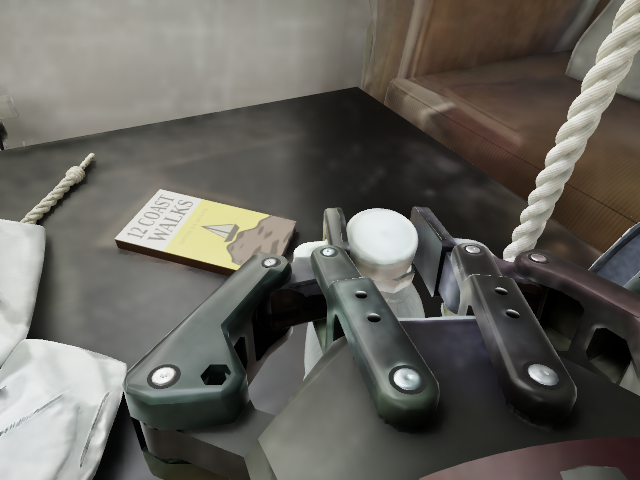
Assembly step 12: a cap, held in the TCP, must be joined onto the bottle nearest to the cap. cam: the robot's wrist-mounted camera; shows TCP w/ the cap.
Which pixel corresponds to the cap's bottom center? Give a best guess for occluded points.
(377, 251)

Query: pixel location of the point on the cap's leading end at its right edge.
(412, 260)

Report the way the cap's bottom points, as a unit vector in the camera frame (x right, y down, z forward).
[-0.01, 0.62, 0.79]

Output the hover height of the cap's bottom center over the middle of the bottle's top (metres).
0.005

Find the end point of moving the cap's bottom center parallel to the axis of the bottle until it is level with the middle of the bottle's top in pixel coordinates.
(375, 258)

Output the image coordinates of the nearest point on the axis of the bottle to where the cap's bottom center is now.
(390, 251)

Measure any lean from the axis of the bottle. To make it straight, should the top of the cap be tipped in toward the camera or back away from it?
It should be tipped 9 degrees back away from the camera.

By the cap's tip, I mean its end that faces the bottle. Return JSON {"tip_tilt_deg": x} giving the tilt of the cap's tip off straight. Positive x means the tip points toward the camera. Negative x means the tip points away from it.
{"tip_tilt_deg": -9}

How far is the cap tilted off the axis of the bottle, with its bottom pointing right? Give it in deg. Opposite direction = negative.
2

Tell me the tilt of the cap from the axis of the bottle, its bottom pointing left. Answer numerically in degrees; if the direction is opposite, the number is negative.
-2

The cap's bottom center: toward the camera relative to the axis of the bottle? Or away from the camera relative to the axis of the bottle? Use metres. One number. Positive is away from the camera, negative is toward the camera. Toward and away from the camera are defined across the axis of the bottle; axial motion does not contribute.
-0.002

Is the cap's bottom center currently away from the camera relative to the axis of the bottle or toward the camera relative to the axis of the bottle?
toward

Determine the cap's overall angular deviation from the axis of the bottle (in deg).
9
